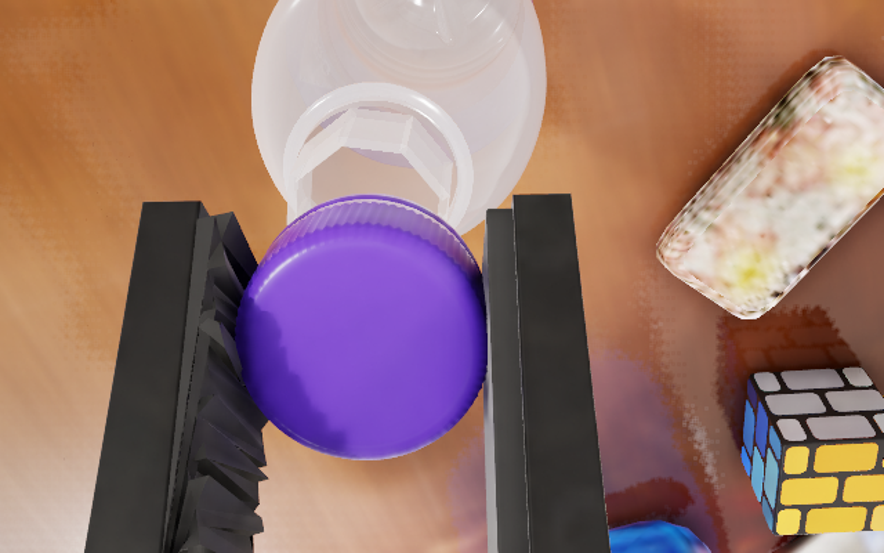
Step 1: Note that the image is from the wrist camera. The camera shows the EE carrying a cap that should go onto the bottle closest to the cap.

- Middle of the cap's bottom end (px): (372, 301)
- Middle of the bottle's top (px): (367, 216)
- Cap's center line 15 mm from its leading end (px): (363, 347)
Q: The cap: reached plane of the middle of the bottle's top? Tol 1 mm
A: No
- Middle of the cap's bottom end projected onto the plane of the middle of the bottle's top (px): (383, 250)
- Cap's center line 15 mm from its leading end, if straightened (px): (358, 365)
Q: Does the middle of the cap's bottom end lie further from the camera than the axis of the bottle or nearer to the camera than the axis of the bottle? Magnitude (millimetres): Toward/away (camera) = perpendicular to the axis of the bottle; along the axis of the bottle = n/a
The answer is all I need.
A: Further, 4.8 mm
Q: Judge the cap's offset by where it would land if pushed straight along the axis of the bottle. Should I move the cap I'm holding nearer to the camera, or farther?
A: I should move it nearer.
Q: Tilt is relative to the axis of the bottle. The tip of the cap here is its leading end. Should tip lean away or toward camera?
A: toward
